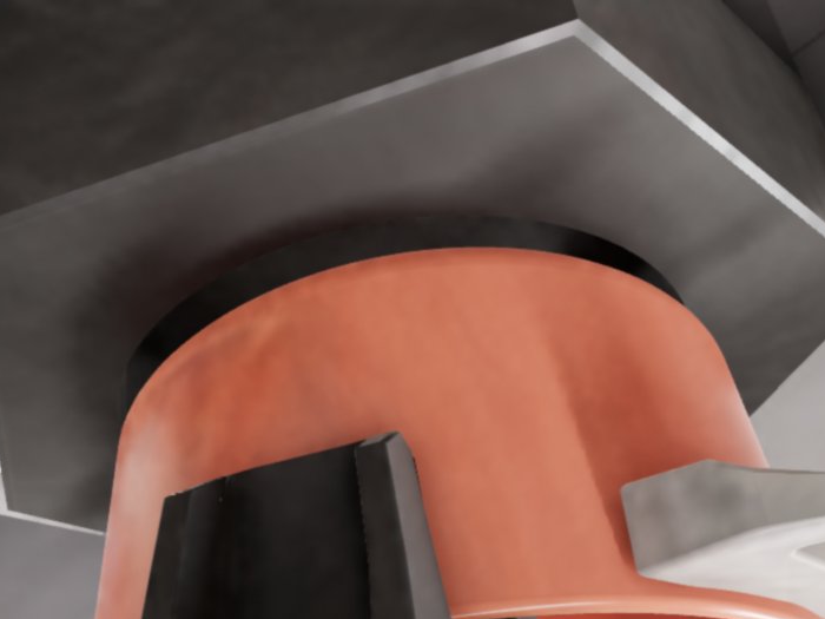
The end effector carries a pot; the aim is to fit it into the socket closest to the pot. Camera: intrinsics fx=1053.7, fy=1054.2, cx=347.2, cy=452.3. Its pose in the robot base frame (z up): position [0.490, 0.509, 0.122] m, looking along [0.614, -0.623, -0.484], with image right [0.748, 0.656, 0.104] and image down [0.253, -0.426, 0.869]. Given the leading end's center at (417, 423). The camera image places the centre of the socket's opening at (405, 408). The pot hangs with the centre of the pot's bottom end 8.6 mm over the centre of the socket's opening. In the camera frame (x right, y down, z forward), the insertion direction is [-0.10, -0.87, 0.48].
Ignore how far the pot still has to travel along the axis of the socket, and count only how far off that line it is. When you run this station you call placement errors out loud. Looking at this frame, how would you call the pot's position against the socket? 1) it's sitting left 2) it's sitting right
2
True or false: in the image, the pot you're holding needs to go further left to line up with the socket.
True
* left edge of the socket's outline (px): (131, 451)
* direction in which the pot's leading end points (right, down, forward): [-0.09, -0.87, 0.48]
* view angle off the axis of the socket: 59 degrees
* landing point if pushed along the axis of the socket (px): (409, 370)
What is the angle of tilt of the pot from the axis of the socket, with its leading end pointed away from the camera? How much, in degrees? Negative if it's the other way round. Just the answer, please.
0
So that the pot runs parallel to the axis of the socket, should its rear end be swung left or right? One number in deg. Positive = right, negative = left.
1
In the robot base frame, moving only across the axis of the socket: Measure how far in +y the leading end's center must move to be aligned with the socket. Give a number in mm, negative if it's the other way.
-7.7
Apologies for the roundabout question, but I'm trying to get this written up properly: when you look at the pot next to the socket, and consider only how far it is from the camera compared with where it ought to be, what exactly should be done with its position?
Move it farther from the camera
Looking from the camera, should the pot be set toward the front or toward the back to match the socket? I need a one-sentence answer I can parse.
It should be set toward the back.
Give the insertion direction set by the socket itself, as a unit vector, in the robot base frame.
[0.00, 0.00, -1.00]
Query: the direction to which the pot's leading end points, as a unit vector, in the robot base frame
[0.01, 0.01, -1.00]
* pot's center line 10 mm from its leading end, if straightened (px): (427, 488)
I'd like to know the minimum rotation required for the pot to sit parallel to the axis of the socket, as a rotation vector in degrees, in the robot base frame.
[-1, 1, 0]
